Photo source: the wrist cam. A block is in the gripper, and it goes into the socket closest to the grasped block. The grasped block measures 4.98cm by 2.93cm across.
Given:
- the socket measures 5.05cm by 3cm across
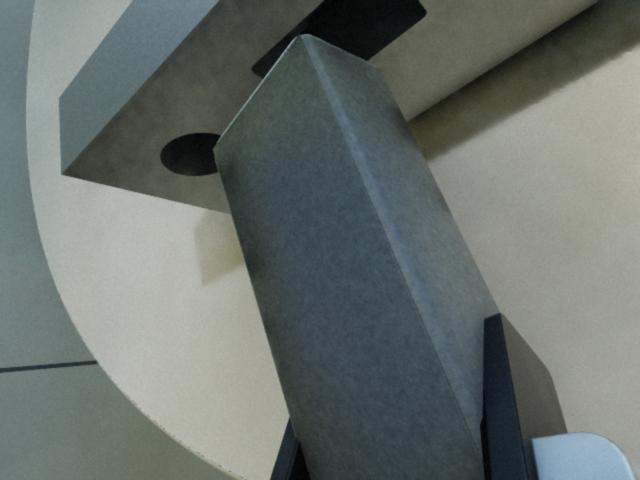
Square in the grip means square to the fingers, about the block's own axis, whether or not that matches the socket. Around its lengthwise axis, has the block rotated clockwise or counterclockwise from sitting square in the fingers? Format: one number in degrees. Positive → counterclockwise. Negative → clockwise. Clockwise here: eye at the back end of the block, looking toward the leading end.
9.2
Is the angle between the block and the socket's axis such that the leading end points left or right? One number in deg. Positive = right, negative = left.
-5.1
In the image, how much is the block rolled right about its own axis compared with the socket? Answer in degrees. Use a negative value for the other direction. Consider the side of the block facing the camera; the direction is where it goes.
-9.6
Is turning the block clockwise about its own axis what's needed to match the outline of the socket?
yes
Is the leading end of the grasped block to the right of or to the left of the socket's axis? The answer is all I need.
left
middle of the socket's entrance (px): (337, 42)
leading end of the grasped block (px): (289, 103)
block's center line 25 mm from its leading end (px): (316, 171)
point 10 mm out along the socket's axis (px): (345, 66)
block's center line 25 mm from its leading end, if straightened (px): (308, 174)
